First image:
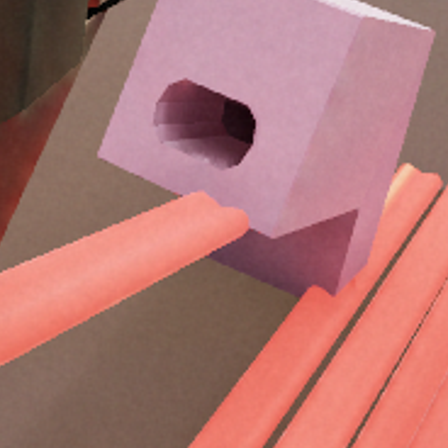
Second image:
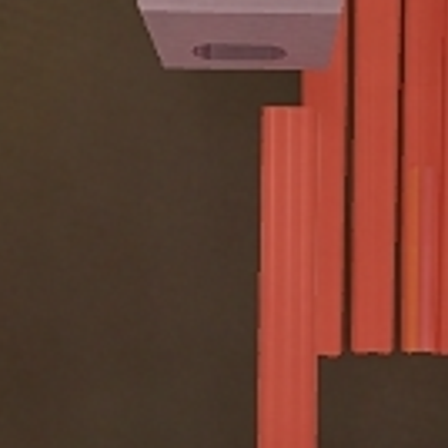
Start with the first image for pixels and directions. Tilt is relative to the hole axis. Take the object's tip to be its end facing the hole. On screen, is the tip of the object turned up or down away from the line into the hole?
up
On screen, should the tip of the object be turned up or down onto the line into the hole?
down
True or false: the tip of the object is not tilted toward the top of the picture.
False
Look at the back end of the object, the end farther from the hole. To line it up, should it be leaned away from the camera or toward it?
Toward it
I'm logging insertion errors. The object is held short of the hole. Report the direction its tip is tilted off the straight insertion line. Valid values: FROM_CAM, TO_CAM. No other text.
TO_CAM
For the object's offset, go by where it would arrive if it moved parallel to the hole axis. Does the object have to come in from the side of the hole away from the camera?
No
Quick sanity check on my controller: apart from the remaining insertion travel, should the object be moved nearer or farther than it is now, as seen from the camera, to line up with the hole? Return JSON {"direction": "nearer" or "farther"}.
{"direction": "farther"}
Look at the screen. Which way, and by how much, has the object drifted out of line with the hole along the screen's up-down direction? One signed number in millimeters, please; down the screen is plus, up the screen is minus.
+8.9 mm
